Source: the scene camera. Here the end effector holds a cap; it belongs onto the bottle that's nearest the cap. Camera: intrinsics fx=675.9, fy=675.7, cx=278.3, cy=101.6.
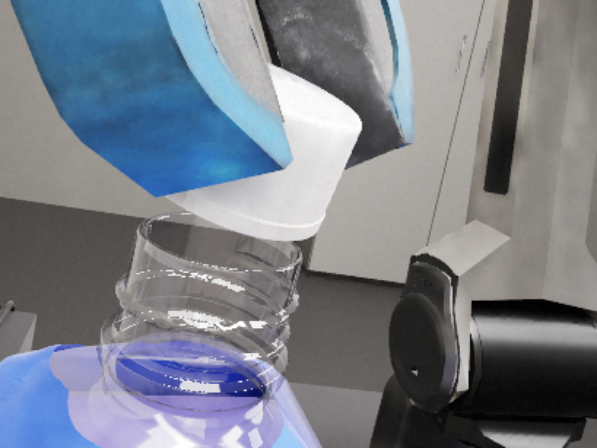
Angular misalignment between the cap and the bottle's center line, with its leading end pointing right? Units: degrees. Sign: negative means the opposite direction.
-12

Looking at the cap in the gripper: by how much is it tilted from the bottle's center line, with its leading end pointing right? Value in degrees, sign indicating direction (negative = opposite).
-12

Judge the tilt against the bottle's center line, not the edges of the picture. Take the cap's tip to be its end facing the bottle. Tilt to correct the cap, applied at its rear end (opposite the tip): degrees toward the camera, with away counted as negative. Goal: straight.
-6°

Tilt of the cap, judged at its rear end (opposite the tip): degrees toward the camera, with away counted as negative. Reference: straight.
6°

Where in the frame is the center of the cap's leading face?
(227, 185)

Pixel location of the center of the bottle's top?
(221, 237)

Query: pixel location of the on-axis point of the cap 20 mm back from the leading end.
(266, 97)

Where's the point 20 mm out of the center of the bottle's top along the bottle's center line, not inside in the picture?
(240, 141)

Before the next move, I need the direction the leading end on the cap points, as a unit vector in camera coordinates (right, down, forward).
[-0.40, 0.89, 0.21]

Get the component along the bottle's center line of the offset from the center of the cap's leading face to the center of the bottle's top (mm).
10.0 mm

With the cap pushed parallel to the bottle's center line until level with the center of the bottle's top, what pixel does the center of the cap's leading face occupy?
(218, 232)

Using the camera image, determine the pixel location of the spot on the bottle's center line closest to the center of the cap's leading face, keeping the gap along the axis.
(231, 189)
